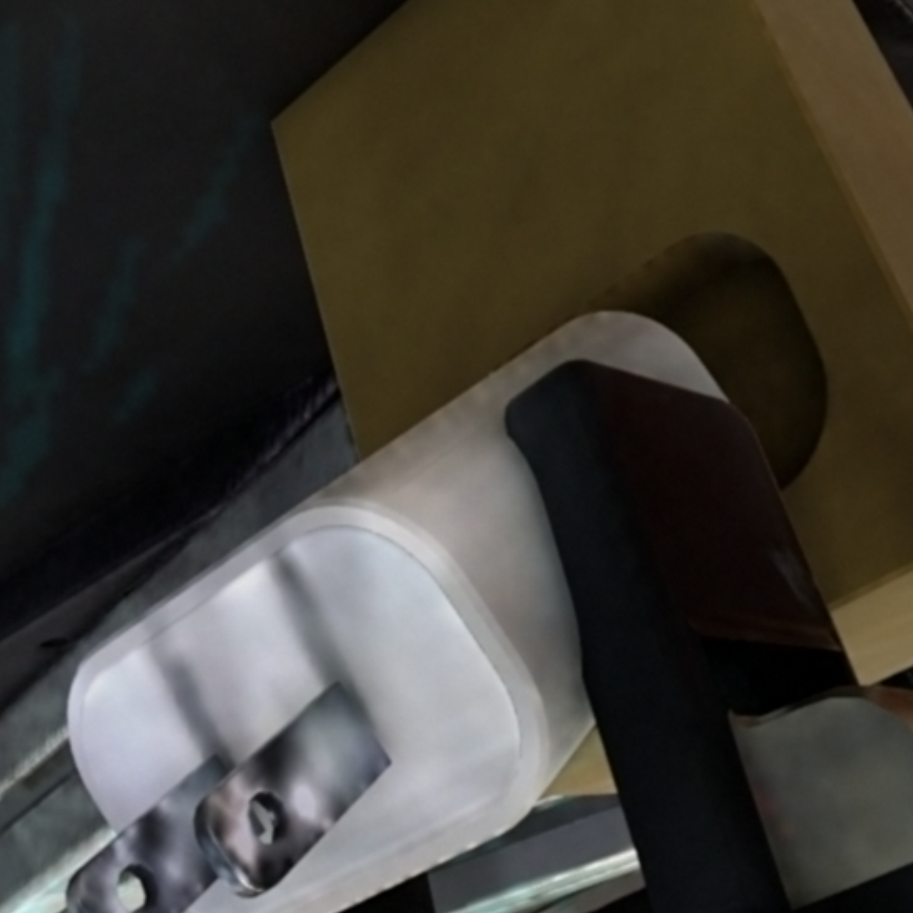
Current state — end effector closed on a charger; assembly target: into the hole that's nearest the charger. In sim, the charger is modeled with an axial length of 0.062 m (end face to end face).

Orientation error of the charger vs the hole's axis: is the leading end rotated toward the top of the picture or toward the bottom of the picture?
up

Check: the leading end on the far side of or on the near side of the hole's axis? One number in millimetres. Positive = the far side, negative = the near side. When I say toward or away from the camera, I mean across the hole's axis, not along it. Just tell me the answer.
-2.3

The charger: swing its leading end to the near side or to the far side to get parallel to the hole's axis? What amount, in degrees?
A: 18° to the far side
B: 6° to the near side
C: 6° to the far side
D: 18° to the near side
D

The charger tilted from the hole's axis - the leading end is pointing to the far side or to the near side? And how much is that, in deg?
18° to the far side
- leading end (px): (559, 484)
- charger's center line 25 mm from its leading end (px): (435, 597)
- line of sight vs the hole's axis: 36°
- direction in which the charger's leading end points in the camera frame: [0.46, -0.21, 0.86]
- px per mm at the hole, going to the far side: 8.1
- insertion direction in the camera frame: [0.67, 0.23, 0.70]
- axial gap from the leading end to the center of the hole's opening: 11.7 mm
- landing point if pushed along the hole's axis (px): (632, 498)
